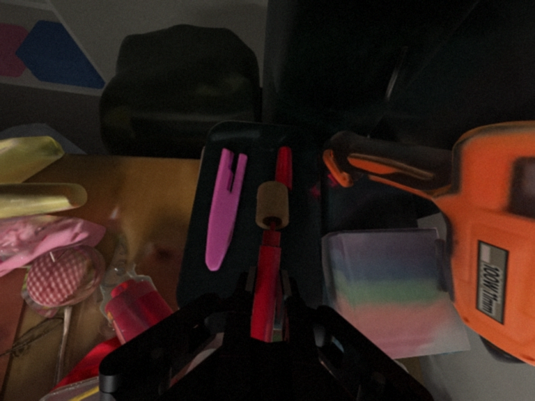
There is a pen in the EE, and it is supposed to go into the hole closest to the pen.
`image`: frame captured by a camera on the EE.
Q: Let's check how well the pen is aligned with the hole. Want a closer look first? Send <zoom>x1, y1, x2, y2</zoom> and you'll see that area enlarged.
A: <zoom>220, 170, 320, 270</zoom>
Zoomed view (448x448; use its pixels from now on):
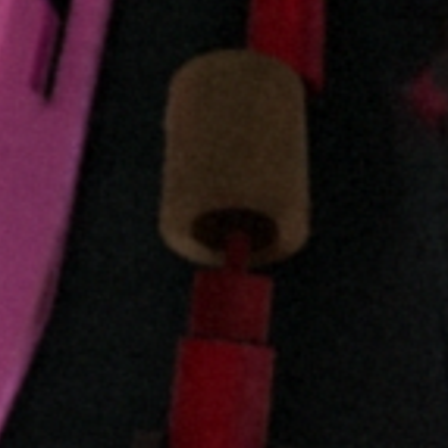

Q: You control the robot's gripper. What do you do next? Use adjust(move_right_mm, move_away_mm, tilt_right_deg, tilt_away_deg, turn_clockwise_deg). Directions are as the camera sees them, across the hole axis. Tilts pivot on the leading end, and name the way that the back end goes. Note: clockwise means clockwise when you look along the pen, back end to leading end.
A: adjust(-0.8, 1.7, 5, -25, 0)

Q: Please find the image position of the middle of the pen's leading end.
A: (238,231)

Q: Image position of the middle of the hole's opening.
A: (234,231)

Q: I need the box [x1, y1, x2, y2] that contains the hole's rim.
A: [189, 207, 279, 254]

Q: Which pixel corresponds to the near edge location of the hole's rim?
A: (234,207)

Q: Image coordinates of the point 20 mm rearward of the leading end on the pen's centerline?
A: (227,332)

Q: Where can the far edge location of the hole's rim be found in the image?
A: (234,254)

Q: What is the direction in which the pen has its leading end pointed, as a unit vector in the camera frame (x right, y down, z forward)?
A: [0.11, -0.97, 0.21]

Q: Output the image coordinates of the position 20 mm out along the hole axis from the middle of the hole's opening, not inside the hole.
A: (232,322)

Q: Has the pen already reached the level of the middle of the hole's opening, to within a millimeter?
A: yes

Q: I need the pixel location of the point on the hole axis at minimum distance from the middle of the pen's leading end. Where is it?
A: (234,235)

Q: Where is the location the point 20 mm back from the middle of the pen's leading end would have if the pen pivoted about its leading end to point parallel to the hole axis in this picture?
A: (236,322)
